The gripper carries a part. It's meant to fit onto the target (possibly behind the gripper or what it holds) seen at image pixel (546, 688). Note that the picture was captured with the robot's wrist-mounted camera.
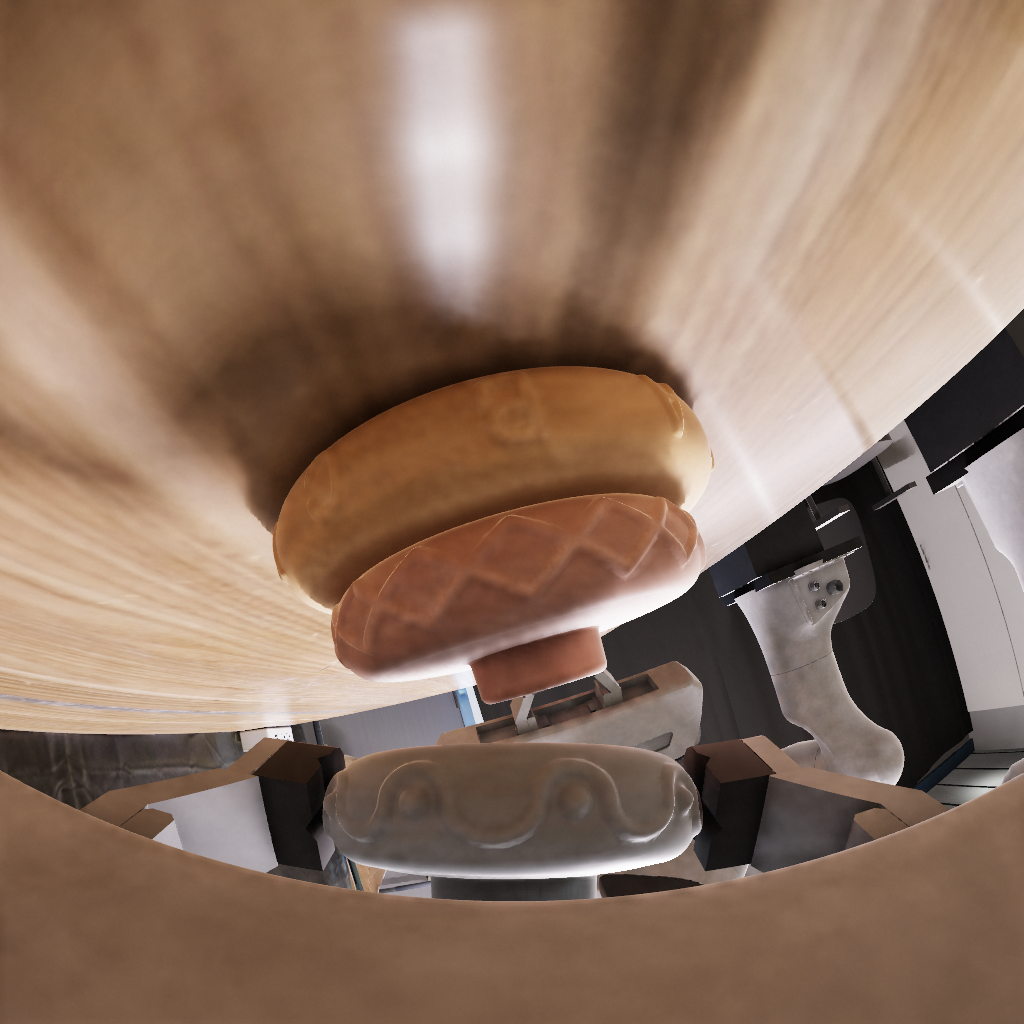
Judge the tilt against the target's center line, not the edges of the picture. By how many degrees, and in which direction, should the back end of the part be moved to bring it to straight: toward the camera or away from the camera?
20°, away from the camera

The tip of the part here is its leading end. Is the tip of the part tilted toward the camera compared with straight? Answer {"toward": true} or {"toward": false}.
{"toward": false}

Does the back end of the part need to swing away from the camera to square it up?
Yes

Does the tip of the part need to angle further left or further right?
Further left

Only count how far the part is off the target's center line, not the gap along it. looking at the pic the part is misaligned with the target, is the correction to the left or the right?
to the right

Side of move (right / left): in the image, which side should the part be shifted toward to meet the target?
Right

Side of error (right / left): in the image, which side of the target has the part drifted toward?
Left

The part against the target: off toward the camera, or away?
toward the camera

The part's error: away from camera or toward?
Toward the camera.
